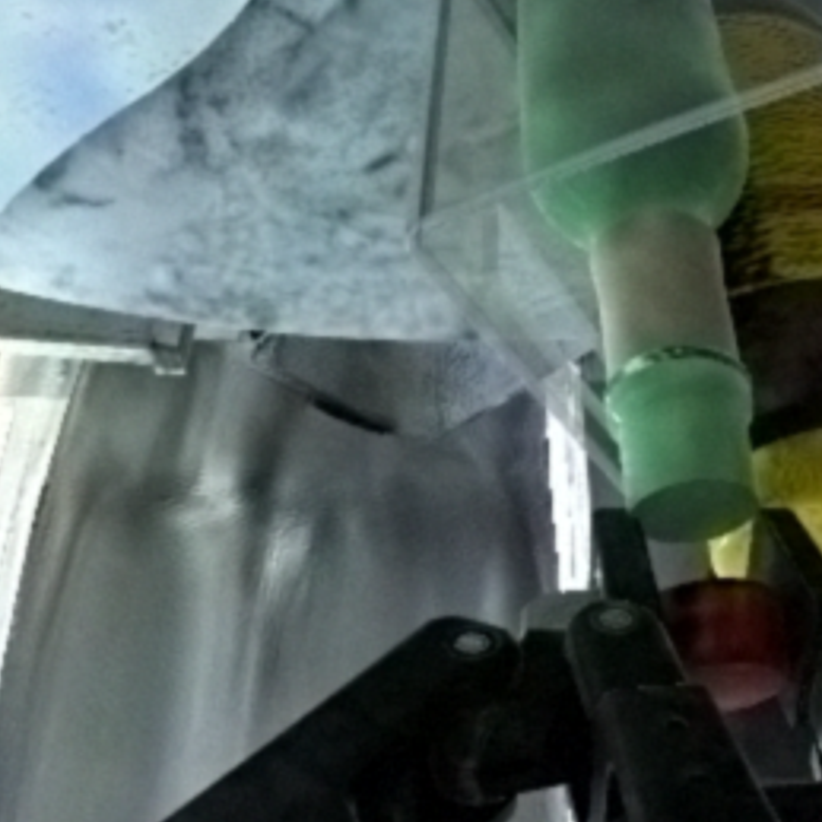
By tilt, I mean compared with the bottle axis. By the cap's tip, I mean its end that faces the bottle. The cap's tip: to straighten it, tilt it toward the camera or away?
Toward, by 3°.

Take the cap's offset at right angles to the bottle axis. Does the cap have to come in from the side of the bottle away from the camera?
Yes

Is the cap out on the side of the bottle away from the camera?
Yes
